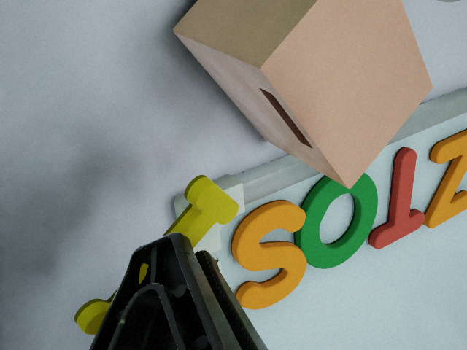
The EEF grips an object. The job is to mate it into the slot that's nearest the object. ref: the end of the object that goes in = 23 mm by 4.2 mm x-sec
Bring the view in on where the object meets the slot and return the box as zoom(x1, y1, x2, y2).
zoom(140, 60, 370, 290)
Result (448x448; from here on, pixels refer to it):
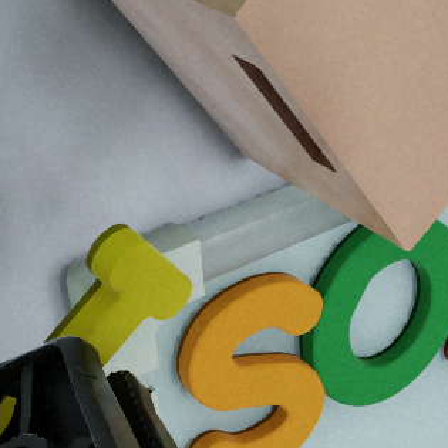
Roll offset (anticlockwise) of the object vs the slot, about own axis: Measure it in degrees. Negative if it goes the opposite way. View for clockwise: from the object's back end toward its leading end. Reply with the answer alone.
-18
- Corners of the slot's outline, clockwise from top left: [230, 53], [258, 66], [339, 174], [313, 160]
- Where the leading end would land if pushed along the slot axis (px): [282, 113]
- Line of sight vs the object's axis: 88°
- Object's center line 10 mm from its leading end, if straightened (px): [112, 315]
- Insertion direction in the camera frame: [0.64, -0.76, 0.07]
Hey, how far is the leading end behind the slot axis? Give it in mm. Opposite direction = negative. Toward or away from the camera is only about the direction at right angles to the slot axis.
+0.1
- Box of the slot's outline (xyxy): [230, 53, 339, 174]
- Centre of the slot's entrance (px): [288, 117]
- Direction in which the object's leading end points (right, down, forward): [0.64, -0.76, 0.07]
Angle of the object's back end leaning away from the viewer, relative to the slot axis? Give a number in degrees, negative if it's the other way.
0
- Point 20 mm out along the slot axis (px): [187, 236]
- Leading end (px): [163, 254]
